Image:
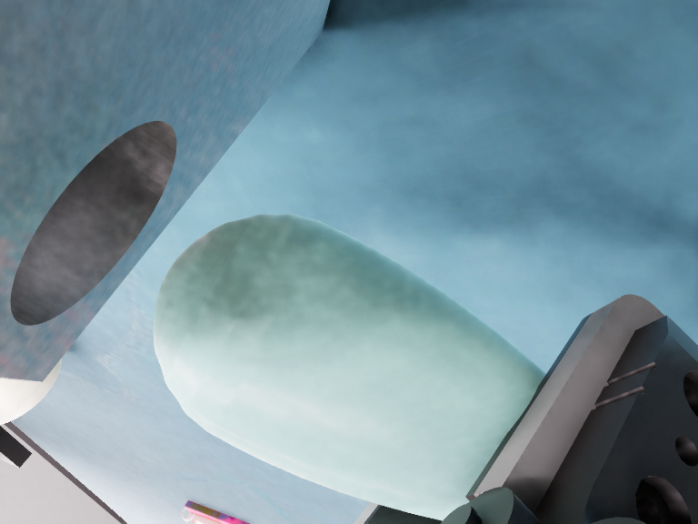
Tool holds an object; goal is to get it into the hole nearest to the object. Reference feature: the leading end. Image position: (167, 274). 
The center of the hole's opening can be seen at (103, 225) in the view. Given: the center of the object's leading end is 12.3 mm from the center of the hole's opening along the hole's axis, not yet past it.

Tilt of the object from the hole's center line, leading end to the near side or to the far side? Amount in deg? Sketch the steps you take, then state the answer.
If it were straight, the object would be seen about 79° from end-on
It's seen about 82° from end-on
Its tail end leans 82 - 79 = 3° to the far side, so its leading end points to the near side
Final answer: 3° to the near side
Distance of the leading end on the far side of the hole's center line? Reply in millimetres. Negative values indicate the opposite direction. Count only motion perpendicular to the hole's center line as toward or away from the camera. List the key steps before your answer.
Leading end at (167, 274), hole at (103, 225)
Gap along the axis ≈ 12.3 mm
Pushed straight in, it lands at (86, 220)
Its miss has a component of 16.2 px to the near side
Scale that way ≈ 2.64 px/mm
Offset = 16.2 / 2.64 = 6.1 mm
Final answer: -6.1
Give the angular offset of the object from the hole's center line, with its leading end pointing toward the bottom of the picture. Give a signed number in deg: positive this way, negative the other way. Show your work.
Leading end at (167, 274)
30 mm back along its center line: (368, 378)
If it were straight, that would be at (358, 401)
The difference has a component of 25.4 px toward the top of the picture
At about 7.59 px/mm, that's 25.4 / 7.59 = 3.3 mm
Its tail end leans asin(3.3 / 30) = 6° that way, so its leading end points toward the bottom of the picture
Final answer: +6
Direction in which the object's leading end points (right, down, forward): [-0.87, -0.47, -0.13]
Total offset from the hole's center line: 6.2 mm
